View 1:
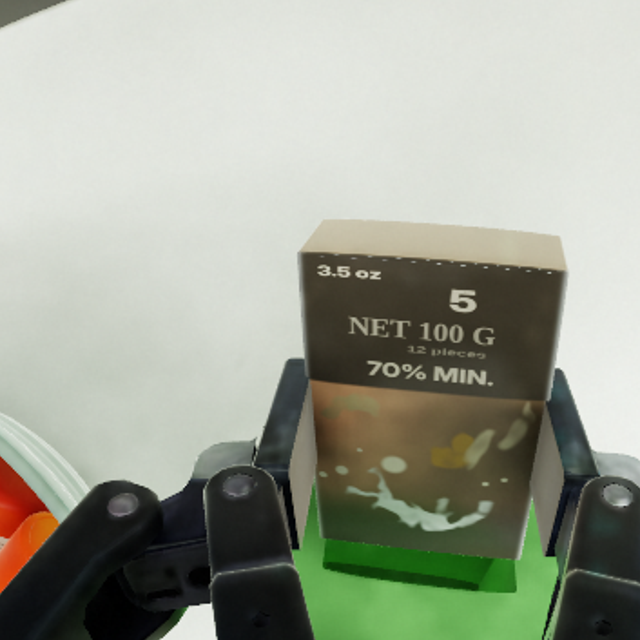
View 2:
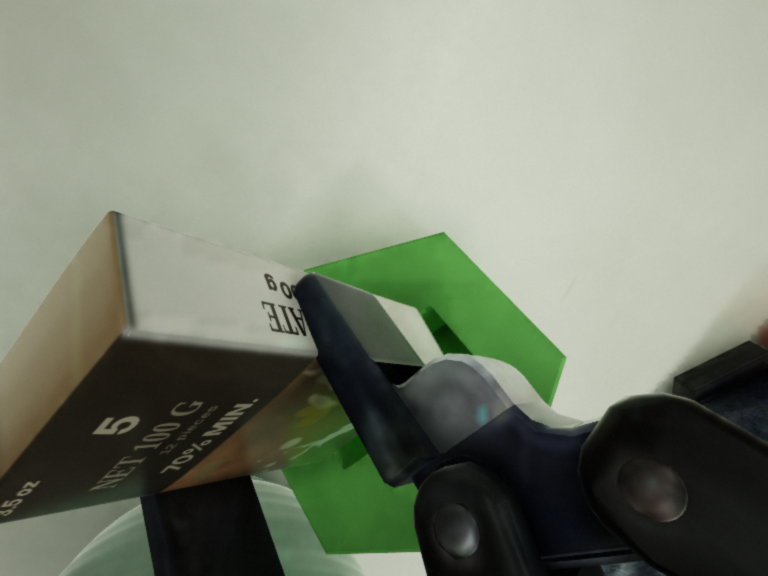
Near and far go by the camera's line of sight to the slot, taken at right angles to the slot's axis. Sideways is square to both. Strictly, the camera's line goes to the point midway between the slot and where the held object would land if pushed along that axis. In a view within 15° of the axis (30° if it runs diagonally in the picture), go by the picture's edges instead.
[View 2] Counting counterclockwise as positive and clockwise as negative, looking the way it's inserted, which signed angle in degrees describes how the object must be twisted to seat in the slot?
8°
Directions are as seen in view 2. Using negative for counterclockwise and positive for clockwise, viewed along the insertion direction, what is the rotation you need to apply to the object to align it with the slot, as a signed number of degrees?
-8°
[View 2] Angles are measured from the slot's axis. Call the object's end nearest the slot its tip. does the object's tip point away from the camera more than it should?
no
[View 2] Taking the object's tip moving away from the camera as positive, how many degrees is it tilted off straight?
-14°
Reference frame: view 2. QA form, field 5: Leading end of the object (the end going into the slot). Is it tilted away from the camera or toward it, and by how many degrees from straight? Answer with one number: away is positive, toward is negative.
-14°
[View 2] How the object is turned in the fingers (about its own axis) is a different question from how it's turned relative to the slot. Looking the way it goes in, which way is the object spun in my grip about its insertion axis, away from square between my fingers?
Clockwise
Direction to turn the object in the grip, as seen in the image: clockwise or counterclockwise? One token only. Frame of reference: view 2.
counterclockwise
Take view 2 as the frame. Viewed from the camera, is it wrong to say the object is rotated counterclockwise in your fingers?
Yes
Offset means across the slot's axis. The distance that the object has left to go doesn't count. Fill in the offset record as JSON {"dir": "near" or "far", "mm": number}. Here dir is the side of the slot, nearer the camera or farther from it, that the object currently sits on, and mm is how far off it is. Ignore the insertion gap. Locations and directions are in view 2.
{"dir": "far", "mm": 2.6}
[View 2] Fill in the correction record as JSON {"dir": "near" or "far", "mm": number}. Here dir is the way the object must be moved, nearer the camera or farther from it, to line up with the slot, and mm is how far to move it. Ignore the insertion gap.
{"dir": "near", "mm": 2.6}
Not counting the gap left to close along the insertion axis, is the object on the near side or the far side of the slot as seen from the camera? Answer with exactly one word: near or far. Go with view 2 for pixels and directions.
far
